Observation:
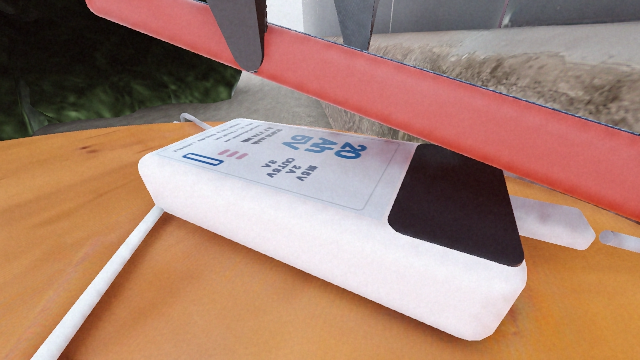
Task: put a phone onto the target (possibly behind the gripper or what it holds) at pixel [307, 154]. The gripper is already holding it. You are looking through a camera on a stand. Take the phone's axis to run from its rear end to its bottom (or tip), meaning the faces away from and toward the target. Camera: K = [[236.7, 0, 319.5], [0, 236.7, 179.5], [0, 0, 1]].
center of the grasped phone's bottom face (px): (362, 91)
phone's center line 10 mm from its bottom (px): (373, 60)
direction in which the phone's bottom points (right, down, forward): [-0.26, 0.83, 0.49]
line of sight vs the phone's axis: 83°
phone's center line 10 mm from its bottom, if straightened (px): (364, 59)
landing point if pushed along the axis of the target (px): (359, 160)
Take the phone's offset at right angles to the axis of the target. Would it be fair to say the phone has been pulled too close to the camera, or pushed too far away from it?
pulled
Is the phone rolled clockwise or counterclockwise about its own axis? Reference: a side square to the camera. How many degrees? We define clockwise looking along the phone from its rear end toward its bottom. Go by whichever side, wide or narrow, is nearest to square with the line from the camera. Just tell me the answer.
clockwise, 14°
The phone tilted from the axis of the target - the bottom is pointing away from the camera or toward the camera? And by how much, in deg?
toward, 2°
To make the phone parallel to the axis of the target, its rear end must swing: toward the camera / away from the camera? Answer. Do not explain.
toward
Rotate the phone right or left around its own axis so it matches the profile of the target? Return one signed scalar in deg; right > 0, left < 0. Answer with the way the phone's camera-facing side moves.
-1
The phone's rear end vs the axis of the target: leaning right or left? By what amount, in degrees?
right, 17°
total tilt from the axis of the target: 17°
